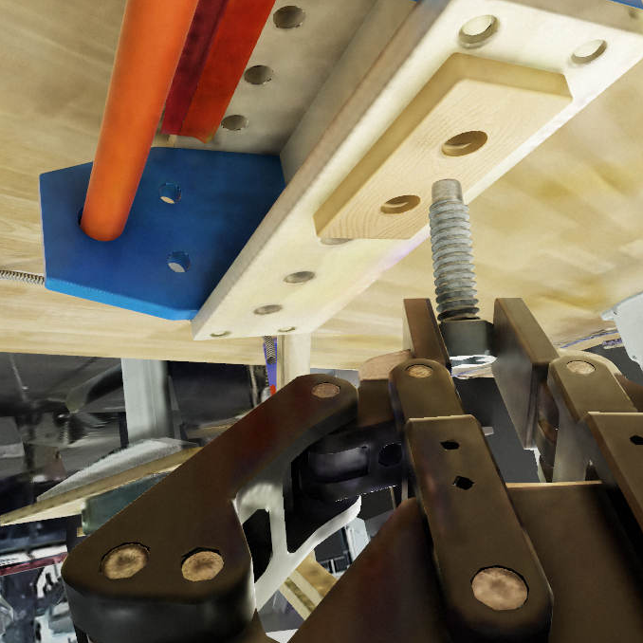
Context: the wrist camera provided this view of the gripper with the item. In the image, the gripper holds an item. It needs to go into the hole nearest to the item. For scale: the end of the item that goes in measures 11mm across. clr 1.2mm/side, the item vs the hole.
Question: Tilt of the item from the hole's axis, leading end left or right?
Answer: right
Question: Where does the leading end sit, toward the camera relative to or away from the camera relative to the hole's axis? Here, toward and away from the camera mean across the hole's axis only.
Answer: toward
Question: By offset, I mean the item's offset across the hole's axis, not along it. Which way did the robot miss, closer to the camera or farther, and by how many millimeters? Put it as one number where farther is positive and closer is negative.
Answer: -2 mm
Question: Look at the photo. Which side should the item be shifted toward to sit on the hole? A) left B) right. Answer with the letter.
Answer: B
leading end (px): [445, 184]
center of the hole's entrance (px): [464, 144]
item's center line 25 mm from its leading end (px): [453, 268]
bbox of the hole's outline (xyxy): [442, 131, 488, 157]
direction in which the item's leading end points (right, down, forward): [-0.05, -0.96, 0.28]
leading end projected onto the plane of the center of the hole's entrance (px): [436, 149]
